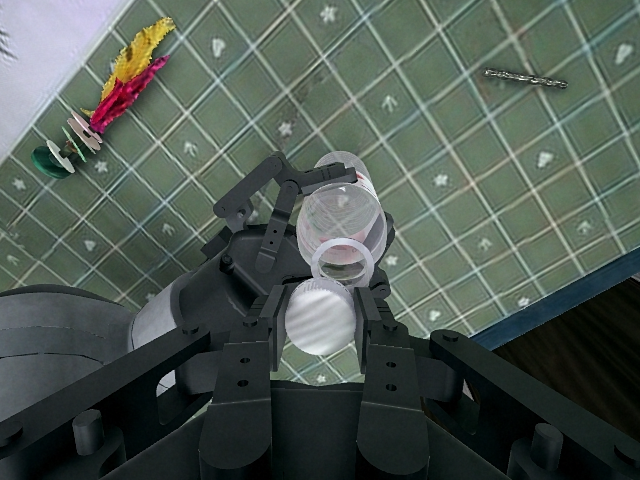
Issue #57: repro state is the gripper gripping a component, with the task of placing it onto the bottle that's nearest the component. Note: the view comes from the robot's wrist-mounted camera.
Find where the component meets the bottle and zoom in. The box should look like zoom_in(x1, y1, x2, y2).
zoom_in(220, 190, 390, 360)
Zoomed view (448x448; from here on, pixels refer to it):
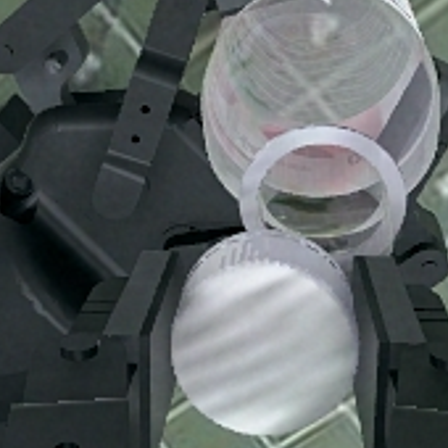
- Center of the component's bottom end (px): (266, 312)
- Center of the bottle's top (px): (322, 203)
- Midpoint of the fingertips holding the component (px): (265, 319)
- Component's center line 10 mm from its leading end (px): (265, 336)
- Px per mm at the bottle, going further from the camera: 4.5
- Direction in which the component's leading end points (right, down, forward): [0.03, -0.20, 0.98]
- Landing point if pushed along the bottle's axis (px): (271, 247)
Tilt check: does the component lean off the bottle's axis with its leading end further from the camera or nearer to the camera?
Further
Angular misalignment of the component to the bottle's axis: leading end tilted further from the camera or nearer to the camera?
Further
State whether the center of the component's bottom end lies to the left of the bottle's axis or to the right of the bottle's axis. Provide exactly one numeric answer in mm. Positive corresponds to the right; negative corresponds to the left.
-10
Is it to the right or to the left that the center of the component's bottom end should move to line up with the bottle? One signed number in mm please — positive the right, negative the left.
10
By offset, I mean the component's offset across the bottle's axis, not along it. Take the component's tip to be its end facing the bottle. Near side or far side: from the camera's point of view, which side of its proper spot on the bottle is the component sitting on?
Far side
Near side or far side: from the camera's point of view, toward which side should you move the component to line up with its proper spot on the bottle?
Near side
